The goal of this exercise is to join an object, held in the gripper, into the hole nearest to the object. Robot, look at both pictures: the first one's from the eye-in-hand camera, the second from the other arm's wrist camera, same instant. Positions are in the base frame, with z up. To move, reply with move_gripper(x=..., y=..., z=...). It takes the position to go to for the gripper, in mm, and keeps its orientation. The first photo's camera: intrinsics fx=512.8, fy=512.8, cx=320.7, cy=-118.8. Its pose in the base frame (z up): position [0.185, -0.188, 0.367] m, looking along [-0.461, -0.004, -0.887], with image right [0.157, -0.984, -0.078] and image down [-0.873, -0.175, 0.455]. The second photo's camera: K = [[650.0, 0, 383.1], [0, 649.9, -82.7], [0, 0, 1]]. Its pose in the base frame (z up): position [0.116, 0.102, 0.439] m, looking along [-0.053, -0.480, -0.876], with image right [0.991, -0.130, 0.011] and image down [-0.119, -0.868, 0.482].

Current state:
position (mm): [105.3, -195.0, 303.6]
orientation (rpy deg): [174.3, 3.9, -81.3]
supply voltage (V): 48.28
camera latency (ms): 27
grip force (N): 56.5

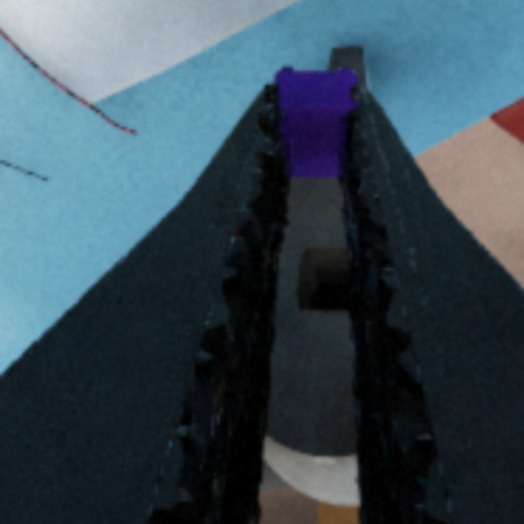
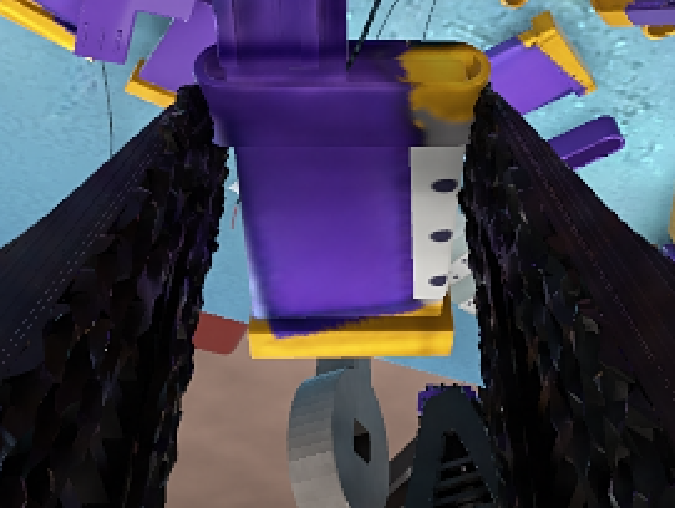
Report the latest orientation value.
[174.3, 3.9, -81.3]
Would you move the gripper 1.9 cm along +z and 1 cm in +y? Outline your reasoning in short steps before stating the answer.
Now at [105.3, -195.0, 303.6]
Move by [0.0, 10.0, 19.0]
x: 105.3 + 0.0 = 105.3
y: -195.0 + 10.0 = -185.0
z: 303.6 + 19.0 = 322.6
=> move_gripper(x=105.3, y=-185.0, z=322.6)
